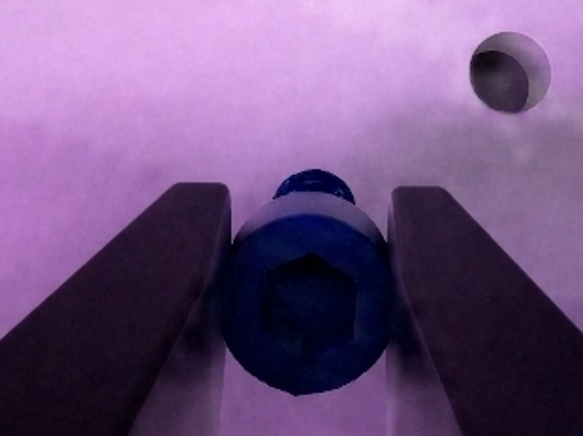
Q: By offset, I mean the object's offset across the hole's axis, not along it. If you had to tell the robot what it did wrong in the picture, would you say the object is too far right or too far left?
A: I'd say it's too far left.

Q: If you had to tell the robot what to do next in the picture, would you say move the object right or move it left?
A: I'd say move it right.

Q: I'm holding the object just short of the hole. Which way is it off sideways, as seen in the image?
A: Left.

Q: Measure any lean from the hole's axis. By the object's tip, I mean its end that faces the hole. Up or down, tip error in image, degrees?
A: Up 12.9°

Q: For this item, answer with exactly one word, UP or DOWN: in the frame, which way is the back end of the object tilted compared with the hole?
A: DOWN

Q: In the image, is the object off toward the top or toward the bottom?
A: Bottom

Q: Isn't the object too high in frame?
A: No
